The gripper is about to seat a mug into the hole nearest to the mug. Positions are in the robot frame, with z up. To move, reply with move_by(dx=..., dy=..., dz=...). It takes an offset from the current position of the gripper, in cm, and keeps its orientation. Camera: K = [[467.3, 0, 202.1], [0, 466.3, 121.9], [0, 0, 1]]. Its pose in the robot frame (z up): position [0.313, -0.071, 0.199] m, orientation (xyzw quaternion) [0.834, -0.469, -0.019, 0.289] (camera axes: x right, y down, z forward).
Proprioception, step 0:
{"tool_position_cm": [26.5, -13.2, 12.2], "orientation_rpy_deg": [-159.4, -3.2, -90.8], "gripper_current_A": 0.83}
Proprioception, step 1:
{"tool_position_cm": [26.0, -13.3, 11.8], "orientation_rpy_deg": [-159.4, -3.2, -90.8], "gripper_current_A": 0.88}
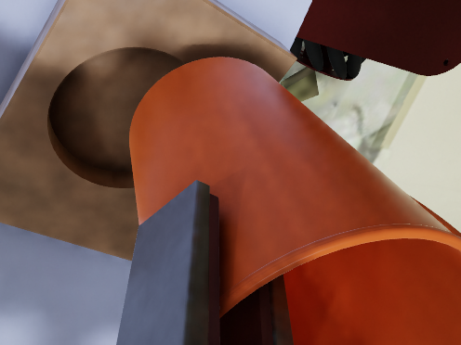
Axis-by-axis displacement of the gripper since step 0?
[-0.5, -0.1, -0.4]
